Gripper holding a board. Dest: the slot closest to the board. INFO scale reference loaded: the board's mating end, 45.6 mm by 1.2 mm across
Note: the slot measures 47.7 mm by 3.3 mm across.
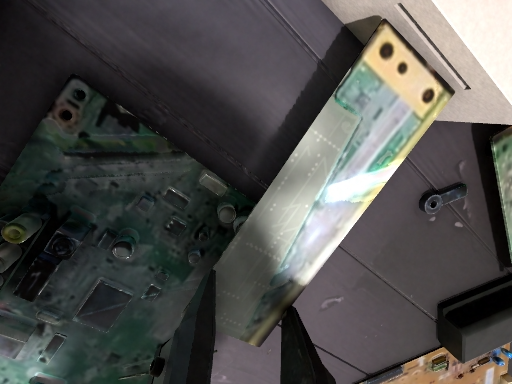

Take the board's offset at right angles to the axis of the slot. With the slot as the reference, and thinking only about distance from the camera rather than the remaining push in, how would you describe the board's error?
Further from the camera than the target

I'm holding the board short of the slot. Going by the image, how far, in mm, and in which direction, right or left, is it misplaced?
2.5 mm, left

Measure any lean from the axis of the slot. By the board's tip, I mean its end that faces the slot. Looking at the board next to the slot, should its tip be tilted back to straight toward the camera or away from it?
Its tip should be tilted back away from the camera.

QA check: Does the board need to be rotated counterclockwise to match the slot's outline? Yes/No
No
